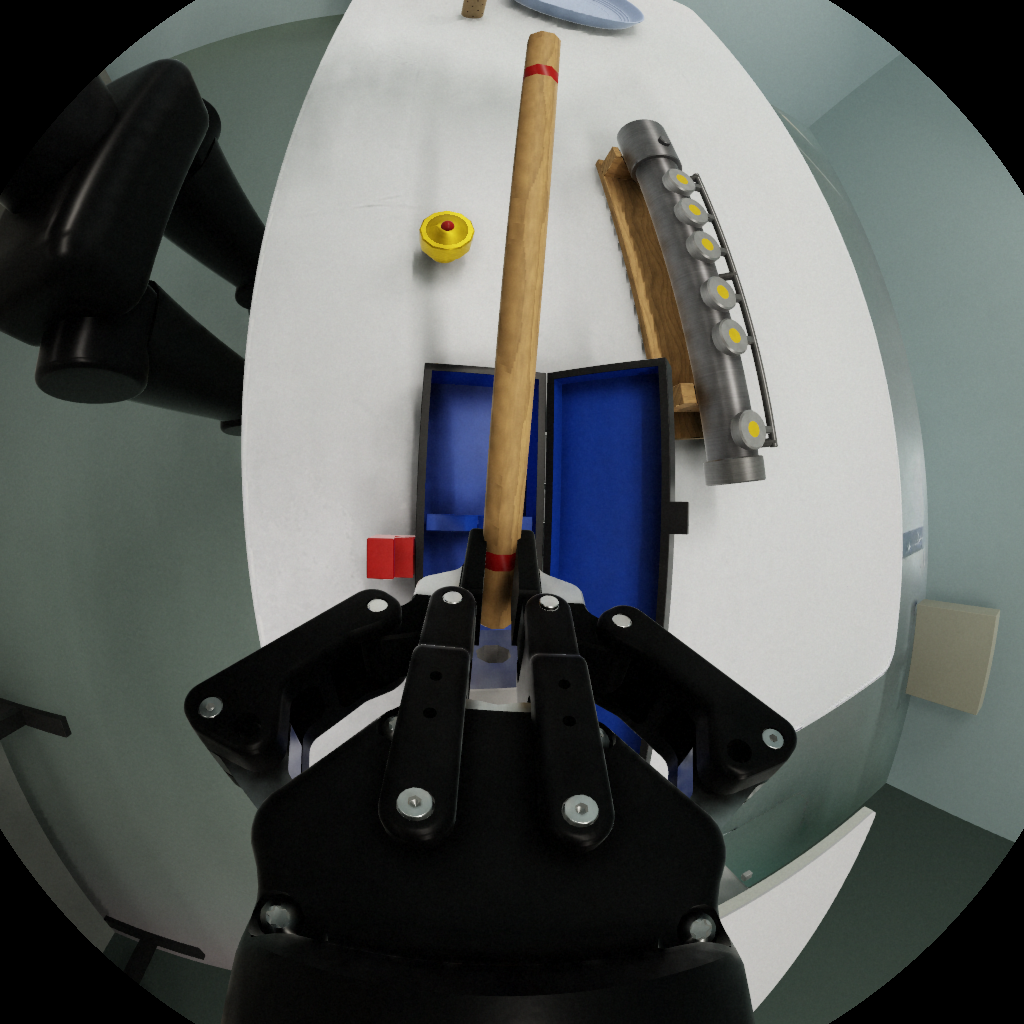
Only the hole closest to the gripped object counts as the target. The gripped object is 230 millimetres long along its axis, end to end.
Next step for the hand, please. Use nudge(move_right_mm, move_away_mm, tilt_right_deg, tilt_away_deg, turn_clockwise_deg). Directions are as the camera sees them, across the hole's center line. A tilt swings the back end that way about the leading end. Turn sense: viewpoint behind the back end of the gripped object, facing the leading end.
nudge(0.1, 4.2, -1, 4, 0)
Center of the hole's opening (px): (493, 653)
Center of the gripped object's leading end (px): (495, 621)
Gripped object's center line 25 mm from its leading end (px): (499, 558)
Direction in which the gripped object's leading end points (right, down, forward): [-0.08, 0.96, 0.28]
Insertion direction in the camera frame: [-0.07, 0.97, 0.22]
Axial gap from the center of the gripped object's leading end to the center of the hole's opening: 16.8 mm
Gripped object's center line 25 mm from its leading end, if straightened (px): (499, 557)
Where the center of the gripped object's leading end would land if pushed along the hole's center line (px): (492, 659)
